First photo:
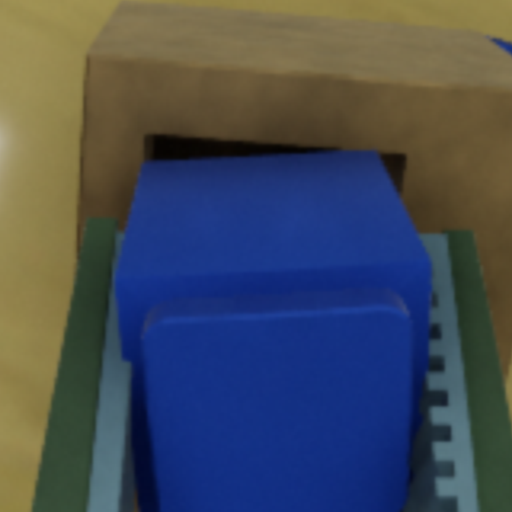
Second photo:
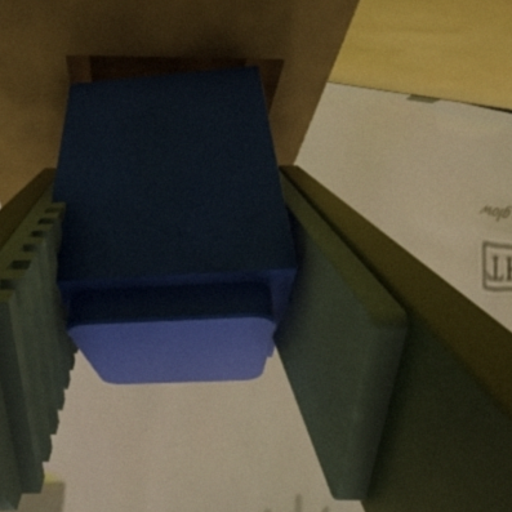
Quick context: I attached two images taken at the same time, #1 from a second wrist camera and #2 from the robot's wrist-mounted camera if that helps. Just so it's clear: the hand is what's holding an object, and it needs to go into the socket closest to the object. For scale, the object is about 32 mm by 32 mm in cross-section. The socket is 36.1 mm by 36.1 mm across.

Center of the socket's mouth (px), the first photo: (264, 265)
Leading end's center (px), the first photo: (264, 263)
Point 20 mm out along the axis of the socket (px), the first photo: (270, 329)
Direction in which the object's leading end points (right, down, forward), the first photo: [0.01, -0.20, 0.98]
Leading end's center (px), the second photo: (170, 142)
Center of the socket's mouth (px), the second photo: (170, 137)
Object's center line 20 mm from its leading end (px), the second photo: (172, 225)
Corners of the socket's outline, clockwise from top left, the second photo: (65, 54), (285, 59), (244, 196), (87, 194)
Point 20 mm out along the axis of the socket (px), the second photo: (172, 220)
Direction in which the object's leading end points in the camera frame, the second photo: [0.00, -0.84, 0.55]
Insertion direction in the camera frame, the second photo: [0.00, -0.84, 0.55]
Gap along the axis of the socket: 0.7 mm
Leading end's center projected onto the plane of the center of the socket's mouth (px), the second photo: (170, 140)
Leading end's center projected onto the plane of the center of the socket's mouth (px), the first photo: (263, 261)

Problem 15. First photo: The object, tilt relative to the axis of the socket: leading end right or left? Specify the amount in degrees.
0°

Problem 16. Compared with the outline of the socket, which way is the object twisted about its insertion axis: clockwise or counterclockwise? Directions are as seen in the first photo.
It's twisted counterclockwise.

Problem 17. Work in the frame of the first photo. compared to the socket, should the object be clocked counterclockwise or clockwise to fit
clockwise

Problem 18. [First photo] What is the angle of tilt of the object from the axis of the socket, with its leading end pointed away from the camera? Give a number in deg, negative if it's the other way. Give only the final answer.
0

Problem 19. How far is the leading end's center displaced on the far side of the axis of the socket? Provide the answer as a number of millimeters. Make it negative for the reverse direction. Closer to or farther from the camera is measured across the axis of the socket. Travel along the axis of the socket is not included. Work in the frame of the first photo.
-0.6

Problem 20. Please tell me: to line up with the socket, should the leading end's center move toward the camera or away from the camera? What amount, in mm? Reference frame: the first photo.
0.6 mm away

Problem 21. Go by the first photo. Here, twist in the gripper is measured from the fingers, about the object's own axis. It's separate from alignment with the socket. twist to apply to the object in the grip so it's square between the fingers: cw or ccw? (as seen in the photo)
cw

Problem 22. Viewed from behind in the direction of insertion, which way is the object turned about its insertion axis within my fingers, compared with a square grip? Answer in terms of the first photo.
Anticlockwise

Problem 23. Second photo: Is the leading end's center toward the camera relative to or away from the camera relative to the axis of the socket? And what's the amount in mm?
0.6 mm away
